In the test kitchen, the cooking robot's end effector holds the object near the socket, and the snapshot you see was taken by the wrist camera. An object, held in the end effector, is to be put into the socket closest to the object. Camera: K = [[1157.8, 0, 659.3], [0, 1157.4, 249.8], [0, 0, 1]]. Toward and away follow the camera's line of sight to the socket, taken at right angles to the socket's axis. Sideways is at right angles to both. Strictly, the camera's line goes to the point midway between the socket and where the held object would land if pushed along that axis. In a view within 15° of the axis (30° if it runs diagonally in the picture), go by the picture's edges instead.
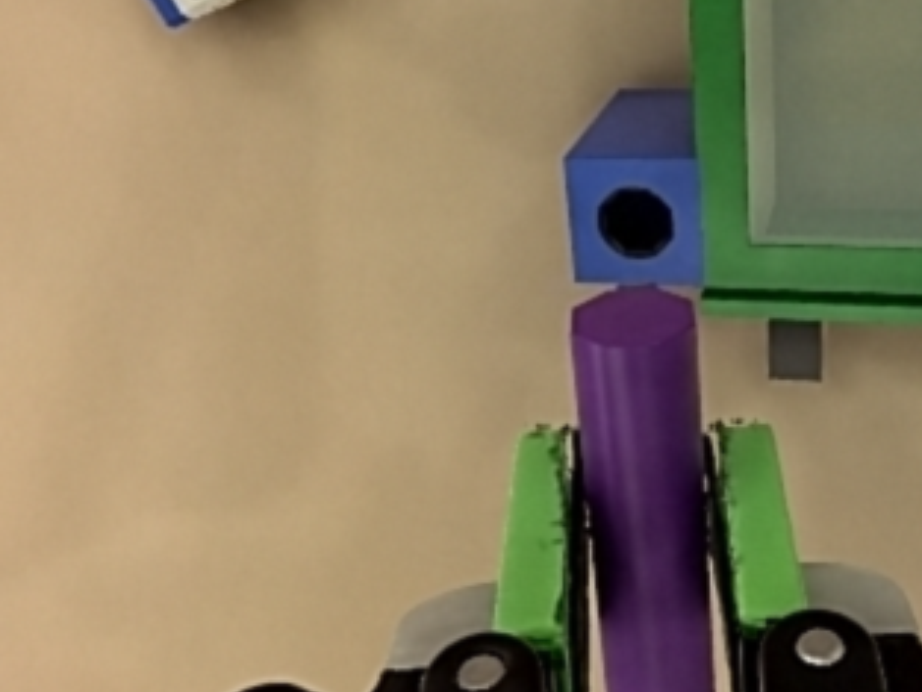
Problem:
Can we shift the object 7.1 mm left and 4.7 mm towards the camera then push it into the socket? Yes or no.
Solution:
No. Tilt the object's tail end 12° left and 6° away from the camera, pivoting on its leading end. Then make that move, and slide it straight in.
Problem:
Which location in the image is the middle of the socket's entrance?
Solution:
x=635, y=223
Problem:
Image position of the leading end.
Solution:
x=637, y=296
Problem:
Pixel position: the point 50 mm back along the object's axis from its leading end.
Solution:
x=645, y=443
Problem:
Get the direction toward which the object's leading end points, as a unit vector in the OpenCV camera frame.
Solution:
[-0.04, -0.40, 0.91]
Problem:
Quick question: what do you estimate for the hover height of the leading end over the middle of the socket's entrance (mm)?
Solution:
18.3 mm
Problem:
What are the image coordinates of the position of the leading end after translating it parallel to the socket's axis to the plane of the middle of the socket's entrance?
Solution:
x=656, y=257
